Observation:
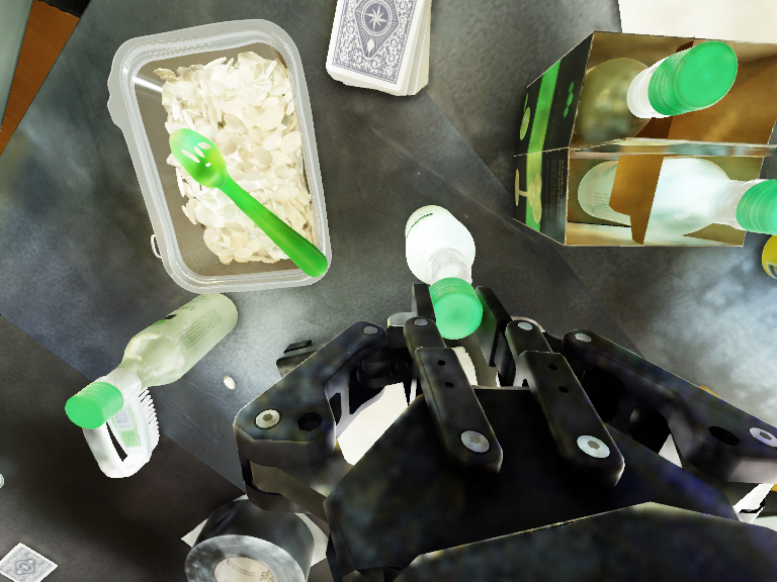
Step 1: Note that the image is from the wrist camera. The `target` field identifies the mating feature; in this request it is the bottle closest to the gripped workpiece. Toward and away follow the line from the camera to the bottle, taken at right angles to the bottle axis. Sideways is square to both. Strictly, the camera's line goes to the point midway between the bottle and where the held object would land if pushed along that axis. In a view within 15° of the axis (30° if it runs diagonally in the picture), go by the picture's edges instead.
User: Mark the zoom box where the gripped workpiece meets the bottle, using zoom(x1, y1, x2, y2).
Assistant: zoom(380, 240, 490, 350)
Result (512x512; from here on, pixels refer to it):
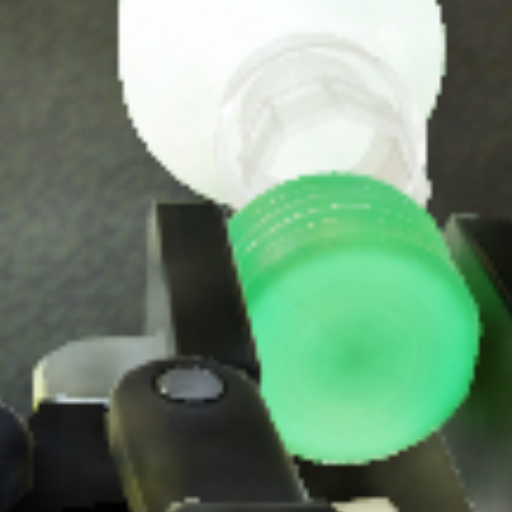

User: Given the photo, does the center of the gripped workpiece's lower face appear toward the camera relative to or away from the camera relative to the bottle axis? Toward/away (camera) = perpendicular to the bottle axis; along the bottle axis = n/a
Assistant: Away

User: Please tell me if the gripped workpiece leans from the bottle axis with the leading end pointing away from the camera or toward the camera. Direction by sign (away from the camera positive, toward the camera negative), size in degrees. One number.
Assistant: -5
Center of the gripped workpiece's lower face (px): (322, 276)
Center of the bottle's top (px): (339, 192)
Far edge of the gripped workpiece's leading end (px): (360, 372)
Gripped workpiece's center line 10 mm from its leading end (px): (339, 320)
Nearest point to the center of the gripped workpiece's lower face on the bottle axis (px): (354, 226)
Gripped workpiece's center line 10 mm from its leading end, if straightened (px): (335, 312)
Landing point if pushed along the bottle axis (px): (309, 239)
